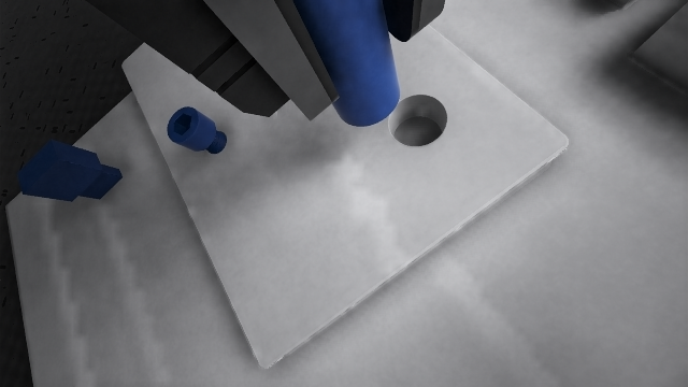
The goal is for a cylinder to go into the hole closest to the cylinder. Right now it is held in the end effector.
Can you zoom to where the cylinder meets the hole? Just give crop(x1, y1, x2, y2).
crop(260, 0, 520, 260)
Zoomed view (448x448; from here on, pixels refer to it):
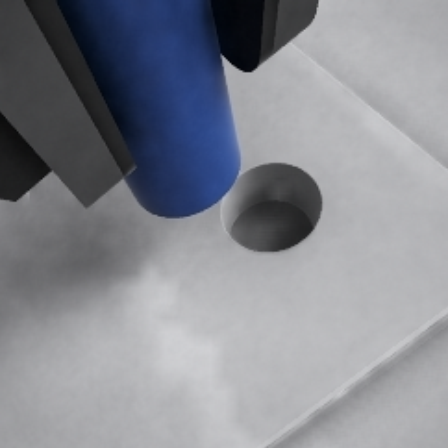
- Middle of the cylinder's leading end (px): [184, 170]
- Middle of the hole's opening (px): [269, 206]
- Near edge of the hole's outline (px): [278, 250]
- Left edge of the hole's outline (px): [221, 217]
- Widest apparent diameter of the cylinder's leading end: 116 px
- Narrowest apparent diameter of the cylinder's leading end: 89 px
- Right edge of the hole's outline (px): [320, 195]
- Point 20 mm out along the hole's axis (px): [268, 134]
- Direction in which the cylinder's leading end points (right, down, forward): [0.33, 0.30, 0.90]
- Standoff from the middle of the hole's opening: 18.0 mm
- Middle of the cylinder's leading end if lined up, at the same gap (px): [268, 143]
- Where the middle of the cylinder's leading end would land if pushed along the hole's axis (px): [203, 225]
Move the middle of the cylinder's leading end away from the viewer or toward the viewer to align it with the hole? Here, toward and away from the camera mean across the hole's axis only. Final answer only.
Away
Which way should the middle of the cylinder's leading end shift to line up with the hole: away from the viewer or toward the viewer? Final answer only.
Away
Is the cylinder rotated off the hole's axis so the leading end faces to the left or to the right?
Right
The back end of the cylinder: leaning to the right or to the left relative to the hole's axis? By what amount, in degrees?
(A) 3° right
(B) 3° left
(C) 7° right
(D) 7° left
B
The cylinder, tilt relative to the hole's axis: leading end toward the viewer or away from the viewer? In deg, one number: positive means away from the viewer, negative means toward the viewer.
-6
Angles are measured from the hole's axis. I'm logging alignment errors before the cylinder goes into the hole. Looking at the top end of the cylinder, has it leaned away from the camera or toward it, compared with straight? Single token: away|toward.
away
